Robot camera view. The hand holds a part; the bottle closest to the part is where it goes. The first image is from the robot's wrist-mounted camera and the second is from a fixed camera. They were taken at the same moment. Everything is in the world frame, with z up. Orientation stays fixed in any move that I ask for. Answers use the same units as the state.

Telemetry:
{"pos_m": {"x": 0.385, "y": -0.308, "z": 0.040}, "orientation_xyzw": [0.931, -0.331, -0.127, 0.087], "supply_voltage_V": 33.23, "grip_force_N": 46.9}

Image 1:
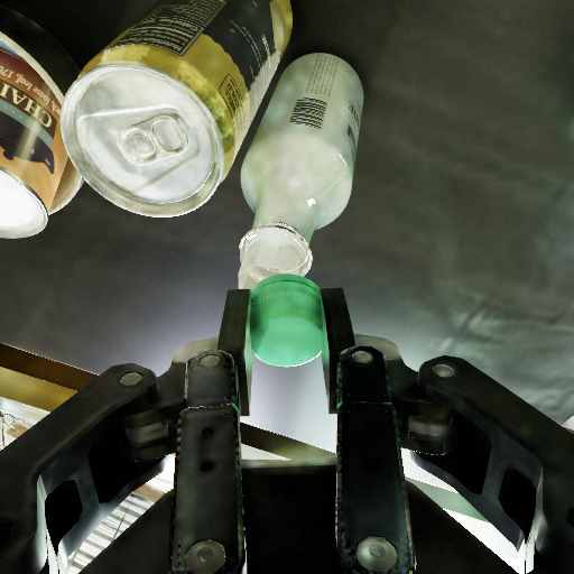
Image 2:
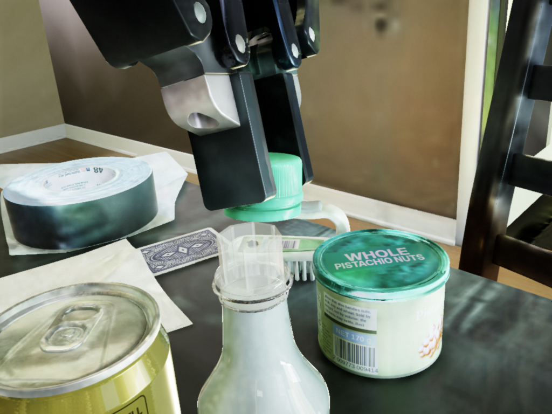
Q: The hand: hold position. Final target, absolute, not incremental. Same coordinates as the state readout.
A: {"x": 0.385, "y": -0.308, "z": 0.040}
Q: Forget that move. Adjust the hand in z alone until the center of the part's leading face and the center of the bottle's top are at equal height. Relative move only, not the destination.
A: {"x": 0.000, "y": 0.000, "z": -0.005}
